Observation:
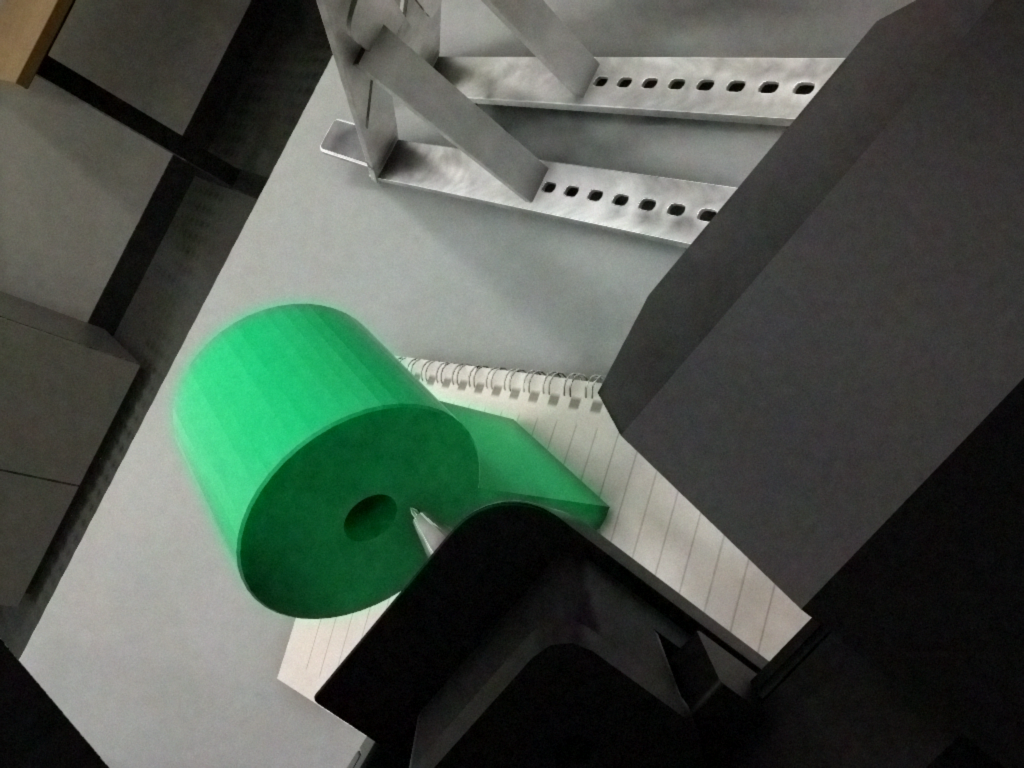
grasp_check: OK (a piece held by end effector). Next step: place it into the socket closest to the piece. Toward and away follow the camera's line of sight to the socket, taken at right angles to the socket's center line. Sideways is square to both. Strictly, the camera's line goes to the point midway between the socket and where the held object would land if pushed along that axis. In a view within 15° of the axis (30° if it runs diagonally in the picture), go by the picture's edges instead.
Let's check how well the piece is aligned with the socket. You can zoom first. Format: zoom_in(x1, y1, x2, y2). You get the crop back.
zoom_in(300, 420, 470, 590)
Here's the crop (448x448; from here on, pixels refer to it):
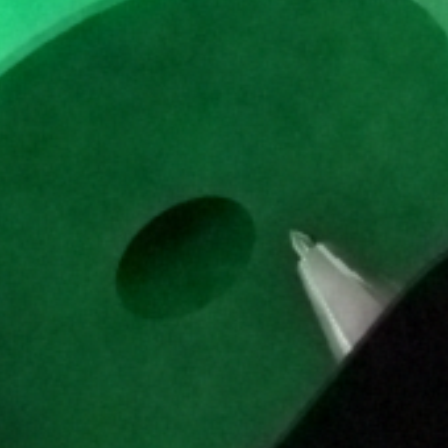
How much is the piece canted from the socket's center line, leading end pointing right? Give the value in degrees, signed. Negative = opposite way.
-2
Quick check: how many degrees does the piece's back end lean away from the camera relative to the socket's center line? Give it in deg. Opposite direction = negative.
16
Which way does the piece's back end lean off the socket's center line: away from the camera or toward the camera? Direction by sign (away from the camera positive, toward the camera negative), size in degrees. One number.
16
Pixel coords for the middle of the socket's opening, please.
[186, 258]
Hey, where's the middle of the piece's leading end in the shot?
[292, 230]
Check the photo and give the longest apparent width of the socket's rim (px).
156
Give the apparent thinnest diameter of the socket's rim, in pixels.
101
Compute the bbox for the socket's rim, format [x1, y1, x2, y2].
[115, 196, 255, 320]
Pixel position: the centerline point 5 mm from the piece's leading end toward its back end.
[329, 274]
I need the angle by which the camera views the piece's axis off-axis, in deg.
65
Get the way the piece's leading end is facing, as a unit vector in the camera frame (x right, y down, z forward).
[-0.65, -0.62, 0.44]
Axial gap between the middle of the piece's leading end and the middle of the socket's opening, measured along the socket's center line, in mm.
5 mm
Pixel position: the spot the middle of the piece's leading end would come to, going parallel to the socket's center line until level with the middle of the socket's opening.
[265, 197]
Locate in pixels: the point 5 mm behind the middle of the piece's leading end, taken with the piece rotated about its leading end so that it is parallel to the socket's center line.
[322, 268]
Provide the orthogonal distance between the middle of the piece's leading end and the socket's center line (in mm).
8
